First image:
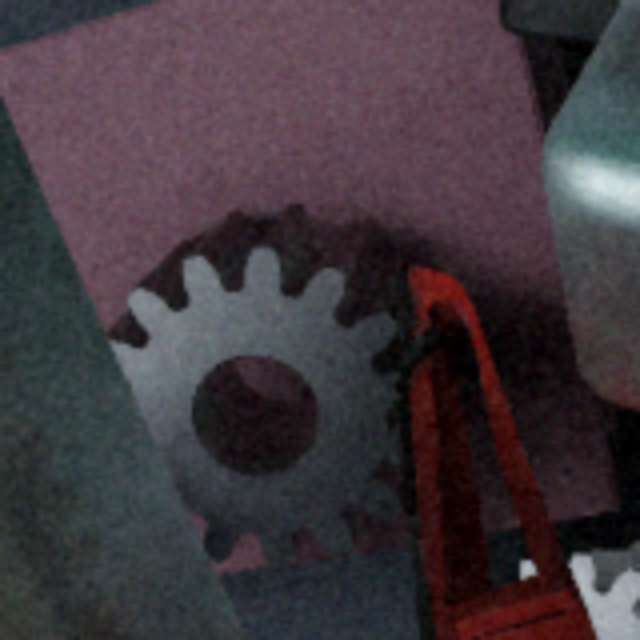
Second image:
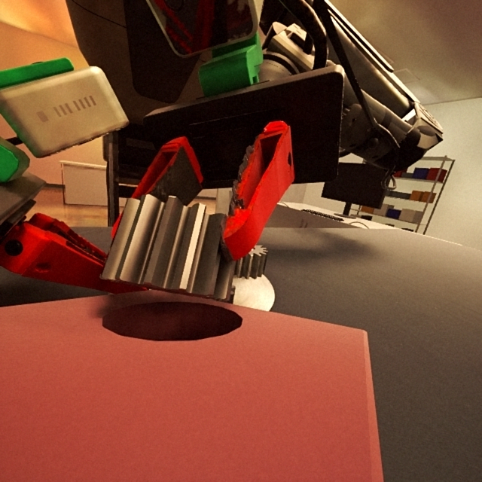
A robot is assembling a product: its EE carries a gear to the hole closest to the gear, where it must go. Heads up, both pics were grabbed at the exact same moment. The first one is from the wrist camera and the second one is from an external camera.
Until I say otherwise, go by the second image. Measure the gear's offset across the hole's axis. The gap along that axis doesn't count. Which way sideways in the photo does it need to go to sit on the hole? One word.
right
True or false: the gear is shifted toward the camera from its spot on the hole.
False
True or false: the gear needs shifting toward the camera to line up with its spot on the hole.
True
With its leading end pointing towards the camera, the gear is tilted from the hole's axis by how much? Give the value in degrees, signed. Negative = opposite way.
12
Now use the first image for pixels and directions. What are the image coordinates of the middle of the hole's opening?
(274, 360)
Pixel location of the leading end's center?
(287, 351)
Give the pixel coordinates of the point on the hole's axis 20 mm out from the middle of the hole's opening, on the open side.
(235, 373)
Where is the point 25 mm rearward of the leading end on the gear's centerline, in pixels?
(256, 415)
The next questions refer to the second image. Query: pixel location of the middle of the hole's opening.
(177, 315)
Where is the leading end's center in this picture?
(168, 290)
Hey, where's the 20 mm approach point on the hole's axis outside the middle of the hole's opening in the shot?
(183, 256)
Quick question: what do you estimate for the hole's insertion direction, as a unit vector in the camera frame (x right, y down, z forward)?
[-0.08, 0.99, -0.07]
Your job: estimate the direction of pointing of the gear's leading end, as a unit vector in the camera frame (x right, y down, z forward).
[-0.16, 0.94, -0.30]
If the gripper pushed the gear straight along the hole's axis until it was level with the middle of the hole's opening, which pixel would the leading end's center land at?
(166, 314)
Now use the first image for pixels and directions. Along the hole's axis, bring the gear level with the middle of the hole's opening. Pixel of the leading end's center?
(300, 347)
